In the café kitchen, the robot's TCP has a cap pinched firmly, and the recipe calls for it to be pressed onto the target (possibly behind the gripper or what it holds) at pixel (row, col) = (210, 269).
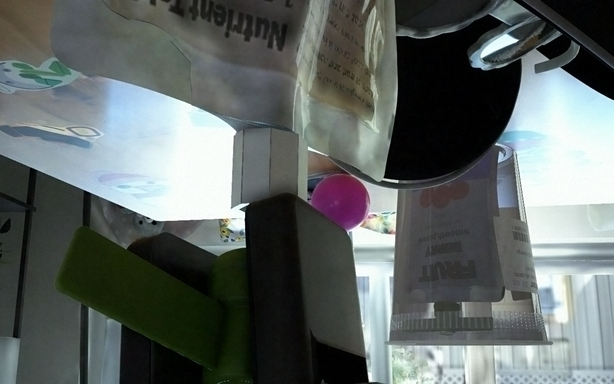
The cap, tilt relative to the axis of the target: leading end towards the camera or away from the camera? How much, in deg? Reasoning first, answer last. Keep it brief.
If it were straight, the cap would be seen about 84° from end-on
It's seen about 60° from end-on
Its tail end leans 84 - 60 = 24° towards the camera, so its leading end points away from the camera
So: Away, 24°
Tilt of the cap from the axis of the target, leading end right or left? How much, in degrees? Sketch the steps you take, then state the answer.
Leading end at (266, 276)
10 mm back along its center line: (255, 331)
If it were straight, that would be at (264, 339)
The difference has a component of 9.2 px left
At about 6.41 px/mm, that's 9.2 / 6.41 = 1.4 mm
Its tail end leans asin(1.4 / 10) = 8° that way, so its leading end points right
So: Right, 8°
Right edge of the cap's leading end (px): (321, 283)
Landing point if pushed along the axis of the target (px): (267, 211)
